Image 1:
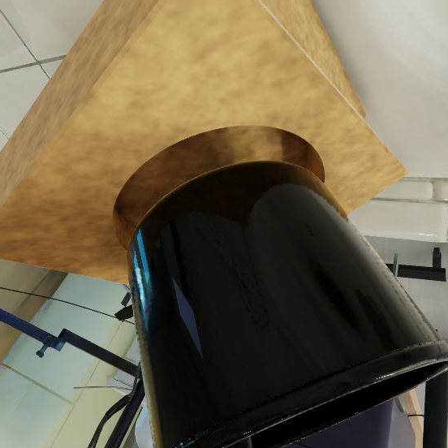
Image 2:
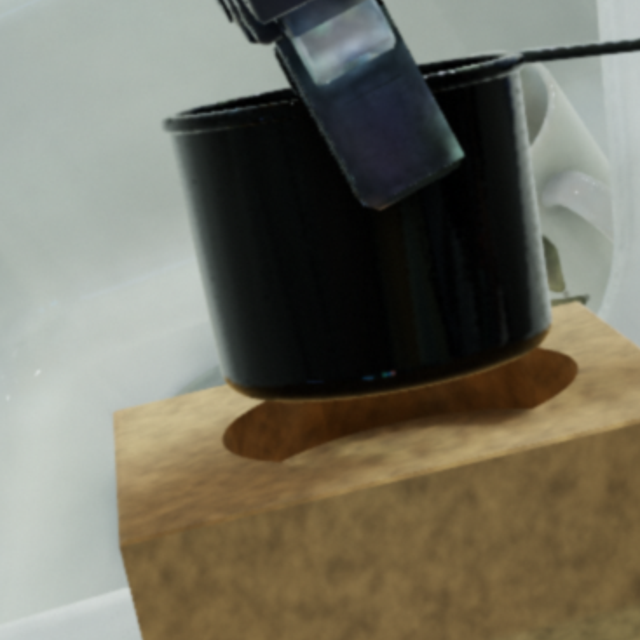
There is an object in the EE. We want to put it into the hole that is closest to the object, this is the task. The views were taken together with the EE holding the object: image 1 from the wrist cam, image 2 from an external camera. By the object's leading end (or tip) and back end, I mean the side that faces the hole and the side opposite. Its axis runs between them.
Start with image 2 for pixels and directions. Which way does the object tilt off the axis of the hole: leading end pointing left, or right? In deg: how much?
Left, 2°
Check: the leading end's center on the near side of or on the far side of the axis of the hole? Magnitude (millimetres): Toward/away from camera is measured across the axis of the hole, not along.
Near side, 1 mm
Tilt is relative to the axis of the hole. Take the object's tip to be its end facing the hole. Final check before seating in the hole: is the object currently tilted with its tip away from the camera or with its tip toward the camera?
It is tilted with its tip 3° toward the camera.
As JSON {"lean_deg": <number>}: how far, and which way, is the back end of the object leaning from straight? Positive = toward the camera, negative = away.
{"lean_deg": -3}
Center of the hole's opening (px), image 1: (223,212)
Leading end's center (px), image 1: (227,230)
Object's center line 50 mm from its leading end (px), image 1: (290,380)
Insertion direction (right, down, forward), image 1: [-0.24, -0.74, 0.63]
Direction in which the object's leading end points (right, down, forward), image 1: [-0.31, -0.72, 0.62]
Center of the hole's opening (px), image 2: (398,400)
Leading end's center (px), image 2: (389,366)
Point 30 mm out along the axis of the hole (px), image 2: (368,266)
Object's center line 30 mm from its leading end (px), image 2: (365,228)
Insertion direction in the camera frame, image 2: [0.23, 0.96, 0.16]
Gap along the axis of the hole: 8 mm
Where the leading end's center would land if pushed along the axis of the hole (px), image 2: (397,401)
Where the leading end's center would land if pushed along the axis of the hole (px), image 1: (221,212)
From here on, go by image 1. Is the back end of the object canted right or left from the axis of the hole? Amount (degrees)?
Right, 4°
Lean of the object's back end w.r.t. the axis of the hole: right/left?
Right
